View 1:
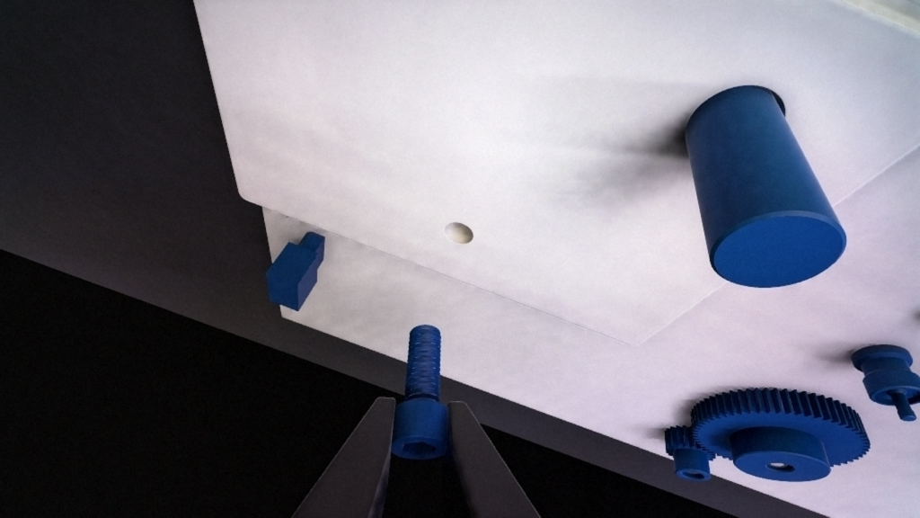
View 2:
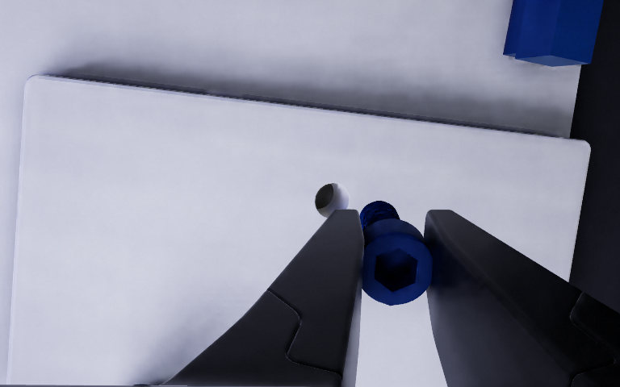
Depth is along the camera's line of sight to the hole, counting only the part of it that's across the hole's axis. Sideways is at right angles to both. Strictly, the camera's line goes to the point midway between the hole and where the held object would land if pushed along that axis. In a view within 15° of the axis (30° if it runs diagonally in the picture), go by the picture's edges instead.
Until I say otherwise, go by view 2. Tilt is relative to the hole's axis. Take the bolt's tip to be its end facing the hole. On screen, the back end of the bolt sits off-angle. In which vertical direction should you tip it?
Up
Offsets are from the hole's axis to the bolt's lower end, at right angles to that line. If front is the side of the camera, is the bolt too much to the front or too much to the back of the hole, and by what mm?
Too much to the front, 1.4 mm.
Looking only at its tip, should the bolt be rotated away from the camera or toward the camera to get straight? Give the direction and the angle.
Toward the camera, 10°
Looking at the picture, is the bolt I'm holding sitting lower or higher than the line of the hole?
higher
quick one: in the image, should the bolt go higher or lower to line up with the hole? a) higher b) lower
b
